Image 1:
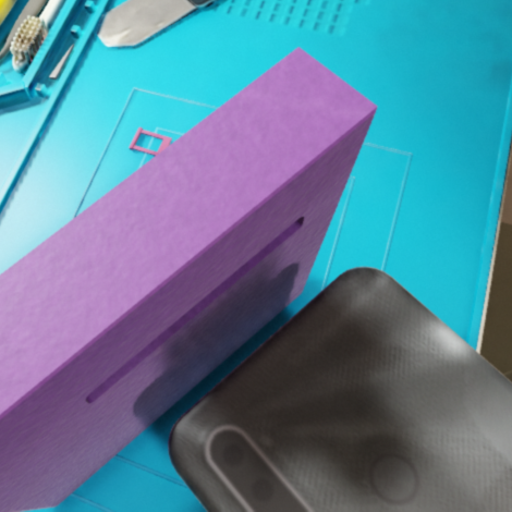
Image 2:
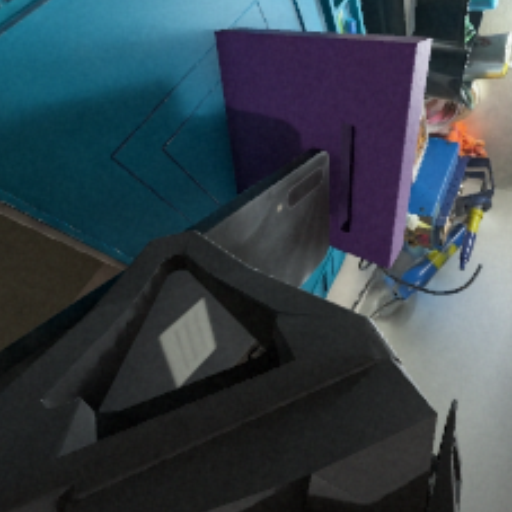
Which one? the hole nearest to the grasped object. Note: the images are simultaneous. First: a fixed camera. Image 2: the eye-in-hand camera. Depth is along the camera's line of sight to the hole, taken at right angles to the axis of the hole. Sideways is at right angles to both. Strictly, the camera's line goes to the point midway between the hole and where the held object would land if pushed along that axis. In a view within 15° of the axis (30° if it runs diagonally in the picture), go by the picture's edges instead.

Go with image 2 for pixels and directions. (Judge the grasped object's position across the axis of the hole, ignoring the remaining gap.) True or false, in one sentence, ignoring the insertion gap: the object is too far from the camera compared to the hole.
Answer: True, it is too far from the camera.
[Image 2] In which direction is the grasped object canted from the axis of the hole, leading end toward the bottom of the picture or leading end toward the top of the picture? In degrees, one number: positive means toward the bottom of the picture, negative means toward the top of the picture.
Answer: 0
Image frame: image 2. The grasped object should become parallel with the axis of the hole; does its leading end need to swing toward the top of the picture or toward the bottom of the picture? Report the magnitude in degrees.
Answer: 0°
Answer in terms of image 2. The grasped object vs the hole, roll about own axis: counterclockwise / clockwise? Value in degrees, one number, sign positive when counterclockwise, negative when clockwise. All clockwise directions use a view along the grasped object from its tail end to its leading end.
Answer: 1
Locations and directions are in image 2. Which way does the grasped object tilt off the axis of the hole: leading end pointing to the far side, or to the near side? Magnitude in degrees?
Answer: 0°
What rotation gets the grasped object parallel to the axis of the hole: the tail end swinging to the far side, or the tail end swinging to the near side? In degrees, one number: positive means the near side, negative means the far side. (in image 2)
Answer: 0
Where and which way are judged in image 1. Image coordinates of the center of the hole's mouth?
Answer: (199, 306)
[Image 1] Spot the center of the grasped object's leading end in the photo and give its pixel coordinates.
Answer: (262, 344)
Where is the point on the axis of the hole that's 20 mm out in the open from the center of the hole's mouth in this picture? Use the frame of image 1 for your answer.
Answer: (252, 364)
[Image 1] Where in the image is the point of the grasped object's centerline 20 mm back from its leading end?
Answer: (318, 403)
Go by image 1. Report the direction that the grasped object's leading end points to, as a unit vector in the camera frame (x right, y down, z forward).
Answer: [-0.63, -0.68, 0.37]
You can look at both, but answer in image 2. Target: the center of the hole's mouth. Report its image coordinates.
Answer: (346, 182)
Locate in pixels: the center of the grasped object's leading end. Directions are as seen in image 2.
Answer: (325, 201)
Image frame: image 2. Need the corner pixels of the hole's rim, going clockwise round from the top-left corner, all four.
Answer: (341, 122), (355, 125), (350, 234), (338, 229)
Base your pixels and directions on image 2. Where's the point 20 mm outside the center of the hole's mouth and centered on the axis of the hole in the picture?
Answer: (330, 197)
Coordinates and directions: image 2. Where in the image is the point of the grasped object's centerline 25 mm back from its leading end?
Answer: (301, 223)
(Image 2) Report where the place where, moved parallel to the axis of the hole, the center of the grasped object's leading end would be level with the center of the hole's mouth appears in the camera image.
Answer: (339, 189)
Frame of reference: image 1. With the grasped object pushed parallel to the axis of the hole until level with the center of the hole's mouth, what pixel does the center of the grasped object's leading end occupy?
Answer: (218, 297)
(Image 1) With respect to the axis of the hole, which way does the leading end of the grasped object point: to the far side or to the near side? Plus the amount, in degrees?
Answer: 0°
